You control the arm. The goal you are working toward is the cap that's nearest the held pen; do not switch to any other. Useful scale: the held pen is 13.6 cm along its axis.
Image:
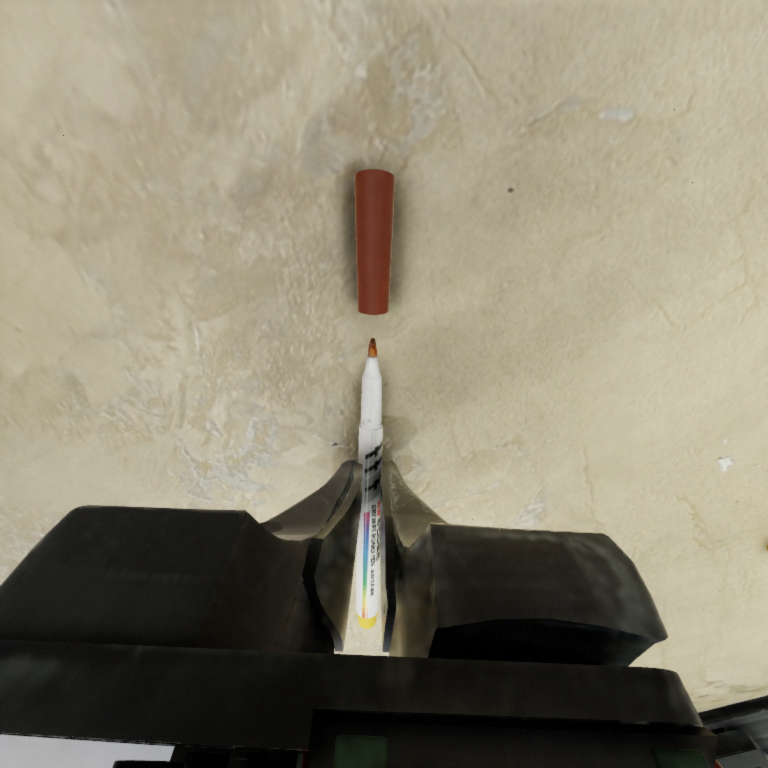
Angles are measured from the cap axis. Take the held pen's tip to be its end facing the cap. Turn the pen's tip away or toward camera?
toward
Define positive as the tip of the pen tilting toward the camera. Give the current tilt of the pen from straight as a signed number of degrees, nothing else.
-14
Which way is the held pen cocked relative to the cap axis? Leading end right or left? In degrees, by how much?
Right, 1°
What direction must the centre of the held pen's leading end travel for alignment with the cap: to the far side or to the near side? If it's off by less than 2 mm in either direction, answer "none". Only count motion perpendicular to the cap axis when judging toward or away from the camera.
Near side
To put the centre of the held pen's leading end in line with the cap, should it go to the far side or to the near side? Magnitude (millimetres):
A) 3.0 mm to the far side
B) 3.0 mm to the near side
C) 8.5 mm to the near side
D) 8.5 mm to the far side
C
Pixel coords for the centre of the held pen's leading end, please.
(372, 337)
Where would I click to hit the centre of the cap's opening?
(373, 310)
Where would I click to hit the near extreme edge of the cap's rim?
(373, 314)
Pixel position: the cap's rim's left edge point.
(359, 310)
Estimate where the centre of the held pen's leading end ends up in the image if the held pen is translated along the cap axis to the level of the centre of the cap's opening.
(373, 304)
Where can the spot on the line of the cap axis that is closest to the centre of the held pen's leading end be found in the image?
(372, 345)
